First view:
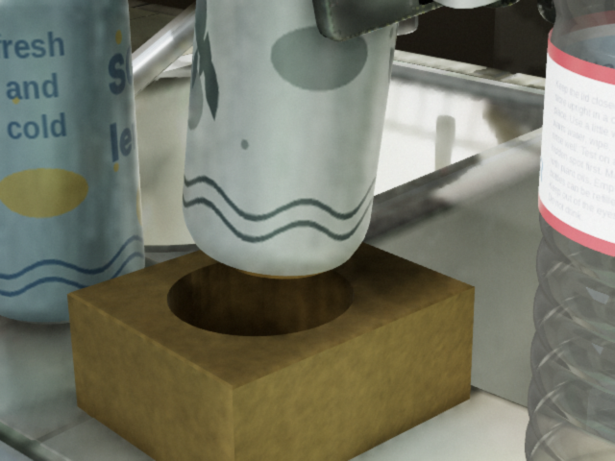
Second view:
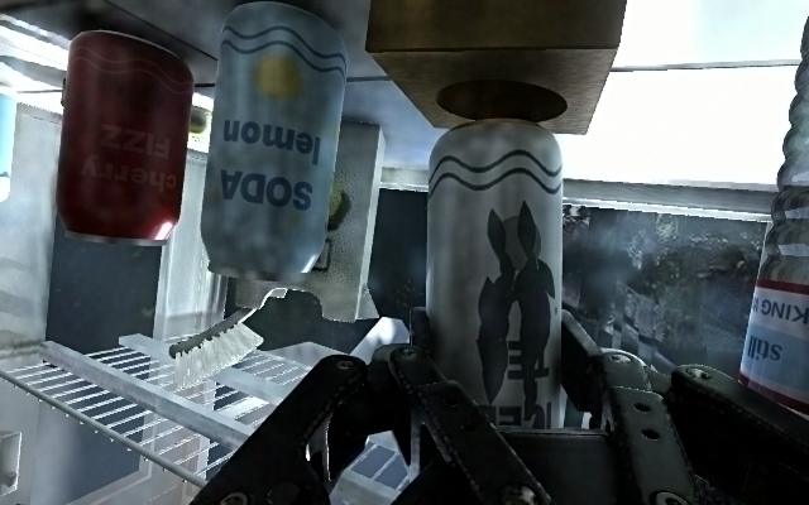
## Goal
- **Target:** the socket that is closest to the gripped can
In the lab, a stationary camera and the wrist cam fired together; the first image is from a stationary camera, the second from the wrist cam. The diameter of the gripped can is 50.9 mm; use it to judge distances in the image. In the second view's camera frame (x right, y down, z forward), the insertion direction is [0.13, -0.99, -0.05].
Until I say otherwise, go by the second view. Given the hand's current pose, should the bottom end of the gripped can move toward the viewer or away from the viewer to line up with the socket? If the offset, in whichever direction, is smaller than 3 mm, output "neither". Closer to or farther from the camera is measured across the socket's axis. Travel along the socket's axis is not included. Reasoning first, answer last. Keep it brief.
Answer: The second view: leading end at (493, 135), socket at (499, 105)
The first view: leading end at (272, 246), socket at (260, 294)
Let g be the gap along the axis, d the offset away from the second view's camera, and s the offset to the right in the second view
s ≈ -0.3 mm
In the second view it looks 11.2 mm out along the axis: 0.95 g + 0.31 d = 11.2
In the first view it looks 3.5 mm across the axis (right is positive): -0.86 d + 0.51 s = 3.5
Solving: g = 13.2 mm, d = -4.2 mm
Answer: Away
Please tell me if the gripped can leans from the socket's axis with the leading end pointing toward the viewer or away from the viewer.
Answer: Away
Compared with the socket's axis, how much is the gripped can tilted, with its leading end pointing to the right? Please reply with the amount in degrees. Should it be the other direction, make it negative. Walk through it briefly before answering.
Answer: Leading end at (493, 135)
50 mm back along its center line: (491, 261)
If it were straight, that would be at (475, 260)
The difference has a component of 16.1 px to the right
At about 2.57 px/mm, that's 16.1 / 2.57 = 6.3 mm
Its rear end leans asin(6.3 / 50) = 7° that way, so its leading end points to the left
Answer: -7
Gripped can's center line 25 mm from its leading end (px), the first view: (281, 162)
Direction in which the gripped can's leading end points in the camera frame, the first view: [-0.11, 0.89, 0.44]
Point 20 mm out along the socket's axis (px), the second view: (491, 154)
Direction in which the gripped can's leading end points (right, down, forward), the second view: [0.02, -1.00, 0.03]
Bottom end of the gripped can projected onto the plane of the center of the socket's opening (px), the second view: (498, 101)
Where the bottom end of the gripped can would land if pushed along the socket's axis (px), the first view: (273, 290)
